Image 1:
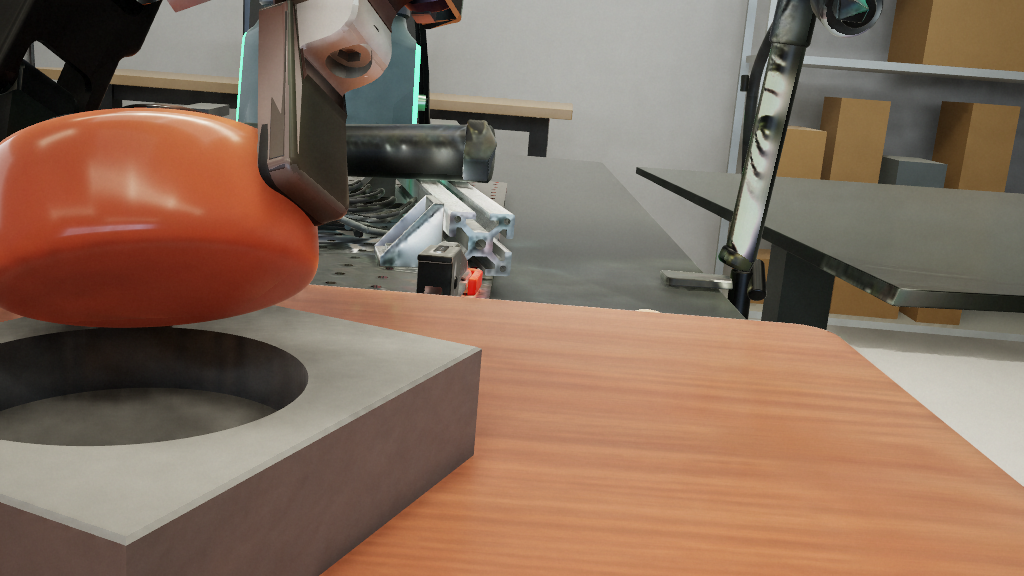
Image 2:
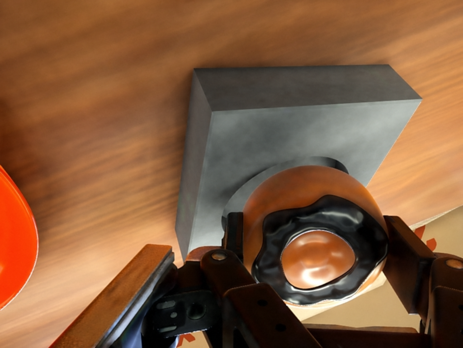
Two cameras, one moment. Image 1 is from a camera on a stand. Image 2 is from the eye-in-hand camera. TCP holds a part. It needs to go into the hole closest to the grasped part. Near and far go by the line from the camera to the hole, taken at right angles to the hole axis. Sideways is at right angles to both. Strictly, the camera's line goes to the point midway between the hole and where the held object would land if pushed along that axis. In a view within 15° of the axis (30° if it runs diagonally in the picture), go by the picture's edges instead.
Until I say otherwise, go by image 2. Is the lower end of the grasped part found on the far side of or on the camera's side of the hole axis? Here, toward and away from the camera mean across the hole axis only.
Camera's side
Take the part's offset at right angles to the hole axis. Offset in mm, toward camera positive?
4.3 mm
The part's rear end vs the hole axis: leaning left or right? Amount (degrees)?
8.5° left
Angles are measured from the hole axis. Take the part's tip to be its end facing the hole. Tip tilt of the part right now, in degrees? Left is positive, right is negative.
-8.5°
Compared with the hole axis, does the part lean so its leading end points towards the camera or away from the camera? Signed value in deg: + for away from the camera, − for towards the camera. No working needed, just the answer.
29.6
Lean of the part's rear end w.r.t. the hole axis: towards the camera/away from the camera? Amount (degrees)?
29.6° towards
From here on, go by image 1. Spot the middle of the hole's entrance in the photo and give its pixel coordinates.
(127, 375)
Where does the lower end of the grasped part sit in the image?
(158, 290)
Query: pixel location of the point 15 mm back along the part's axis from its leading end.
(154, 214)
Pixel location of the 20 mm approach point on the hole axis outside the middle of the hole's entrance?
(126, 269)
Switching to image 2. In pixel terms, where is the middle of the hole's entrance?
(286, 204)
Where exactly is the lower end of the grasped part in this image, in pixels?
(306, 222)
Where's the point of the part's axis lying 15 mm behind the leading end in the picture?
(311, 243)
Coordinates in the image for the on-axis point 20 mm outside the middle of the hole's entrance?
(303, 239)
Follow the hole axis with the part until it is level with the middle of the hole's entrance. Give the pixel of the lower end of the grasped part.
(293, 196)
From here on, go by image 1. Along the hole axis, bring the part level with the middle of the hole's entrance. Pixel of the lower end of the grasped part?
(158, 369)
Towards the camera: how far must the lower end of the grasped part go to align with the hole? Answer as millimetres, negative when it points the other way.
3.2
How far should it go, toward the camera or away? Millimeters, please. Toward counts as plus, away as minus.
+3.2 mm
